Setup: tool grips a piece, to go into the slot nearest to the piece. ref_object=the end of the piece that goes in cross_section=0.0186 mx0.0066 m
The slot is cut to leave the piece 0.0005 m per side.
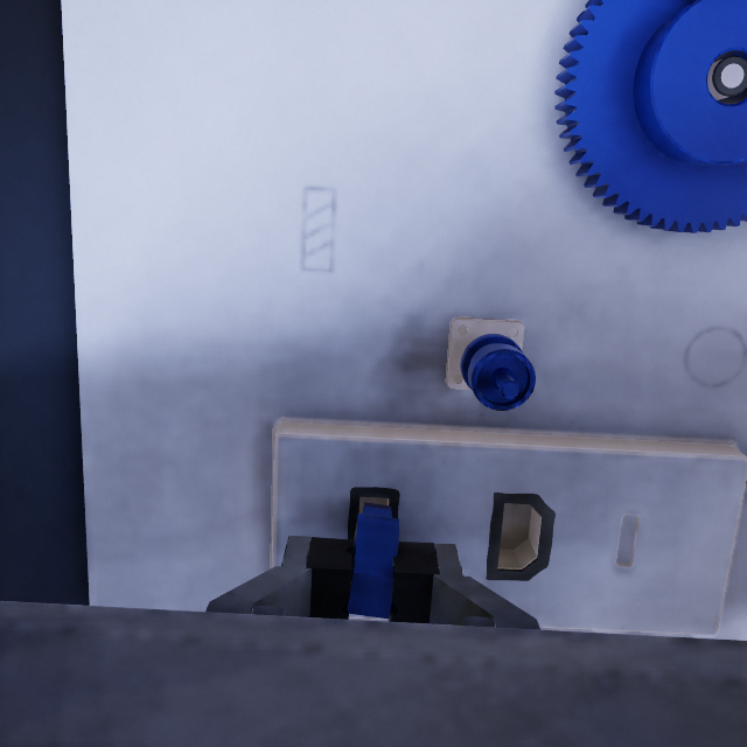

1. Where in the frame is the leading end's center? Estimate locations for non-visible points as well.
(371, 538)

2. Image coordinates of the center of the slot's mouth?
(372, 533)

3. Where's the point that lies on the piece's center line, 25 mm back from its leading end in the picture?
(371, 594)

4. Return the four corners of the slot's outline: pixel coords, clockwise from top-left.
(359, 496), (389, 497), (385, 568), (355, 567)

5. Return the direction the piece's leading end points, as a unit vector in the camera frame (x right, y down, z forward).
[0.00, -0.25, 0.97]

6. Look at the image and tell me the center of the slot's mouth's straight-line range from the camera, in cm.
18.4 cm

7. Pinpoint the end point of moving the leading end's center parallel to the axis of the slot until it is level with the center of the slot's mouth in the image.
(371, 530)

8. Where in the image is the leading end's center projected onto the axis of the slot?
(372, 541)

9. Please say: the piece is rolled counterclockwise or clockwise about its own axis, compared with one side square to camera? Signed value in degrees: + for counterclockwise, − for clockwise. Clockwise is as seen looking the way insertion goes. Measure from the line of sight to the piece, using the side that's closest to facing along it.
-9

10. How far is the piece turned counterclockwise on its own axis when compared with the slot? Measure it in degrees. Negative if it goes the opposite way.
-6

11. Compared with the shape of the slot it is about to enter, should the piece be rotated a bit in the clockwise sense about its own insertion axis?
No

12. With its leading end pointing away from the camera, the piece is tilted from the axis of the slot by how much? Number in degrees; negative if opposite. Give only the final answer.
-1

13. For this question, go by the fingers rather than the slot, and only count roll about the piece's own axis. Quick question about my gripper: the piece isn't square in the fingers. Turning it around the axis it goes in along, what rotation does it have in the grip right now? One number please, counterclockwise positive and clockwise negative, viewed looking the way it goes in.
-5°

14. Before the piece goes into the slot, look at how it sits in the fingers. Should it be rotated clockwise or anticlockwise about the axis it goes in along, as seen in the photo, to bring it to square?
It should be rotated anticlockwise.

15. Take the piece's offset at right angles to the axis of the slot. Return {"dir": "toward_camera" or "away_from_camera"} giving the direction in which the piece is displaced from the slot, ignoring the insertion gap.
{"dir": "toward_camera"}
